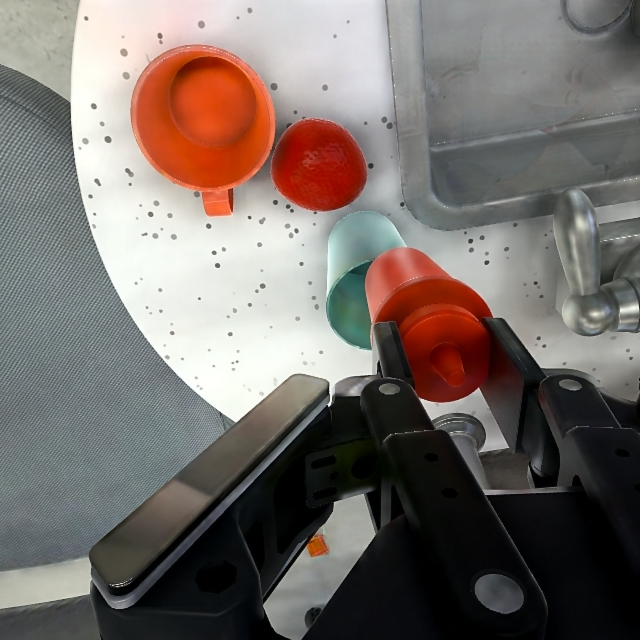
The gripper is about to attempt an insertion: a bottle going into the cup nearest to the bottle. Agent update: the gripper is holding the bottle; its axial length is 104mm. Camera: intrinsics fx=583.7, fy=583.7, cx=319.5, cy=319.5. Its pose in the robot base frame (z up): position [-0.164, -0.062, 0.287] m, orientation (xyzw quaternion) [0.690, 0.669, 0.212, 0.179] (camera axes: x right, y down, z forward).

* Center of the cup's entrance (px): x=380, y=306
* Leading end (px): x=401, y=282
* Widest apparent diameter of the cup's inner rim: 104 px
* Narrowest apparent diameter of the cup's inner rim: 87 px
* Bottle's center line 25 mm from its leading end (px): x=410, y=298
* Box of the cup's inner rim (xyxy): [328, 260, 430, 348]
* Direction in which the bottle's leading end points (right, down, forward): [0.00, -0.29, 0.96]
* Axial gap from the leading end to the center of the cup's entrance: 5 mm
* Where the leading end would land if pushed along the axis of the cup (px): x=399, y=276
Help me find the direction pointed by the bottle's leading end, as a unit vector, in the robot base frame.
[0.26, 0.05, -0.96]
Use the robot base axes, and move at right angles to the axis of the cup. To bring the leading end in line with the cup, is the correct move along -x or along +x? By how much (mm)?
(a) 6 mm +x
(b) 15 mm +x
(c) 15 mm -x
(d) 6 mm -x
b
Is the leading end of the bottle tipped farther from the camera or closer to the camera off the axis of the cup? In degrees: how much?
15° farther
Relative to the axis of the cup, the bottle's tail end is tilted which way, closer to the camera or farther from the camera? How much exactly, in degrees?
15° closer
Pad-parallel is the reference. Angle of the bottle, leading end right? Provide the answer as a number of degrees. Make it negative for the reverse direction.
0
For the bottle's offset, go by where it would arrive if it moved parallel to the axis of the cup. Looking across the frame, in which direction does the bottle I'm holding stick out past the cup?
To the right.
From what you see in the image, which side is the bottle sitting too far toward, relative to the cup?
The right
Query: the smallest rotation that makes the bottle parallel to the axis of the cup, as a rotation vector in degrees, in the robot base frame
[-3, 15, 0]
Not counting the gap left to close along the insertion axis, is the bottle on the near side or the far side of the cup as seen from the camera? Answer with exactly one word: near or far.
near
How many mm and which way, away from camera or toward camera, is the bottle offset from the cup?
12 mm toward the camera.
